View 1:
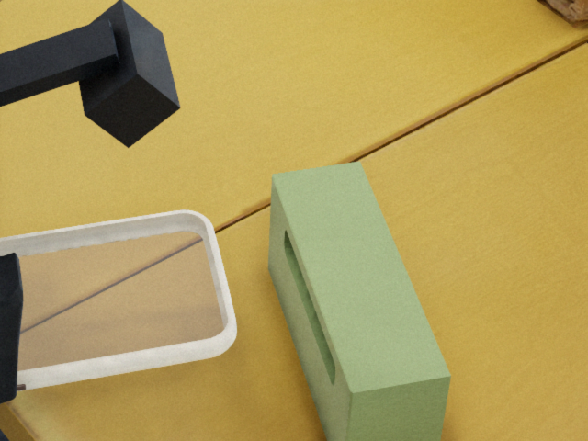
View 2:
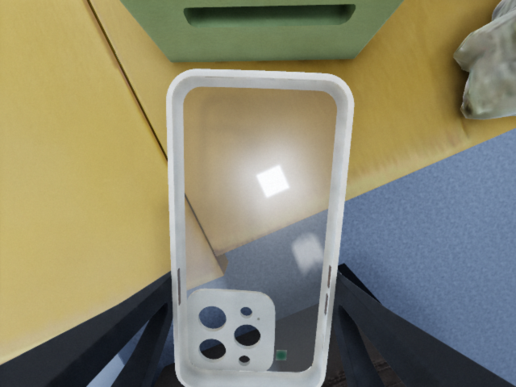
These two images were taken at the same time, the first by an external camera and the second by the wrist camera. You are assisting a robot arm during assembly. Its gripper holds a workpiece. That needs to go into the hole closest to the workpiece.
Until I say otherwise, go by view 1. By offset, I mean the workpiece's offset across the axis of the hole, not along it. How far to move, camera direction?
12.2 mm away from the camera.
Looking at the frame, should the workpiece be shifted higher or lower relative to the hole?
Lower
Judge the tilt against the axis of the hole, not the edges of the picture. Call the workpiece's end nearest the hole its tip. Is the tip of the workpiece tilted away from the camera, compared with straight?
No
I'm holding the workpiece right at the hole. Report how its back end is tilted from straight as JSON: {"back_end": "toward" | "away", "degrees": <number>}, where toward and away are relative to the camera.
{"back_end": "away", "degrees": 4.6}
